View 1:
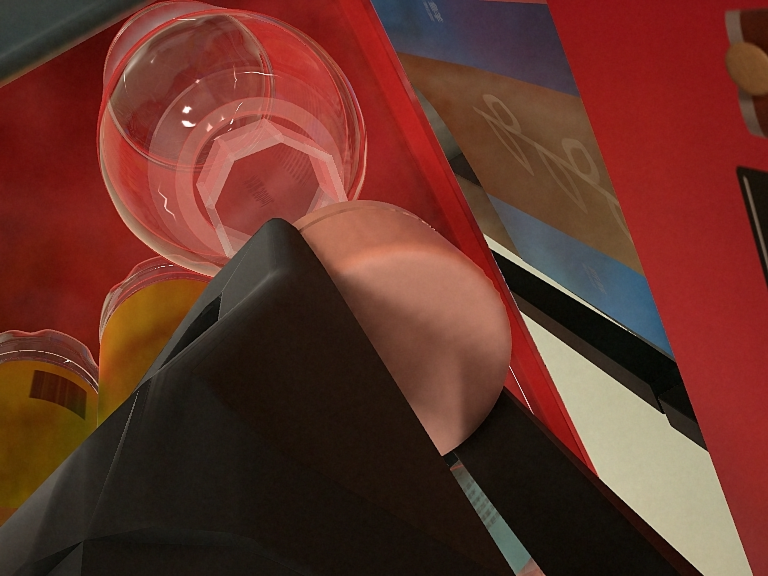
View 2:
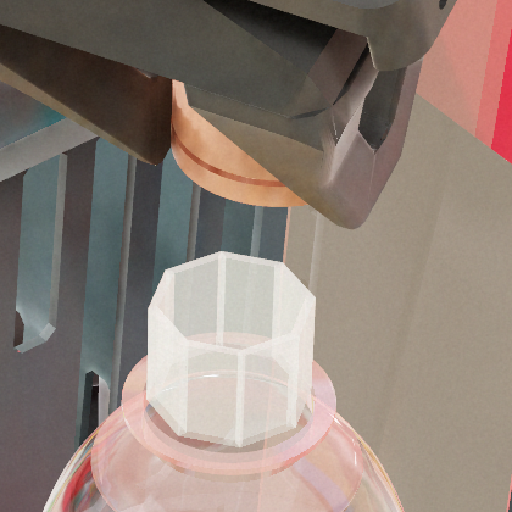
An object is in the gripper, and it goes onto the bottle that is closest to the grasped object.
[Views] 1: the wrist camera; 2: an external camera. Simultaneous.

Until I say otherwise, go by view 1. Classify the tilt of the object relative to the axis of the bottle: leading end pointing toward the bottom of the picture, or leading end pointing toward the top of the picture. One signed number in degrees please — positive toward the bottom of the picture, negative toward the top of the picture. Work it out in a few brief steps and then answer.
Leading end at x=356, y=306
20 mm back along its center line: x=399, y=366
If it were straight, that would be at x=401, y=366
The difference has a component of 0.7 px toward the top of the picture
At about 7.95 px/mm, that's 0.7 / 7.95 = 0.1 mm
Its tail end leans asin(0.1 / 20) = 0° that way
Answer: 0
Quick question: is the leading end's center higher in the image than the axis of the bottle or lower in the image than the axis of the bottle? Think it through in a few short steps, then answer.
Leading end at x=356, y=306, bottle at x=279, y=206
Gap along the axis ≈ 33.3 mm
Pushed straight on, it lands at x=305, y=240
Its miss has a component of 35.8 px toward the bottom of the picture
Scale that way ≈ 5.71 px/mm
Offset = 35.8 / 5.71 = 6.3 mm
Answer: lower
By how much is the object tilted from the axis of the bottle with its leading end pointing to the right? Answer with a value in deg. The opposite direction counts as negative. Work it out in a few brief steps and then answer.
Leading end at x=356, y=306
20 mm back along its center line: x=399, y=366
If it were straight, that would be at x=401, y=366
The difference has a component of 1.4 px to the left
At about 8.38 px/mm, that's 1.4 / 8.38 = 0.2 mm
Its tail end leans asin(0.2 / 20) = 1° that way, so its leading end points to the right
Answer: +1
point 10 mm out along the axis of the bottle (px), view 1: x=290, y=221
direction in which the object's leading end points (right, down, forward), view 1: [-0.28, -0.32, 0.91]
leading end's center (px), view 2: x=276, y=142
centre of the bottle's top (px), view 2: x=232, y=303
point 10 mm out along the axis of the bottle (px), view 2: x=233, y=248
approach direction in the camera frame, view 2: [-0.03, 0.77, 0.64]
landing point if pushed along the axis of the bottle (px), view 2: x=270, y=326
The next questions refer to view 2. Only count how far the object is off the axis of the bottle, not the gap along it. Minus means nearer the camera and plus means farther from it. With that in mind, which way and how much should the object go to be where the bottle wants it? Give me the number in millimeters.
+5.1 mm
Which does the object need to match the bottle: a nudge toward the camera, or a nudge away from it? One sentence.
It needs a nudge away from the camera.
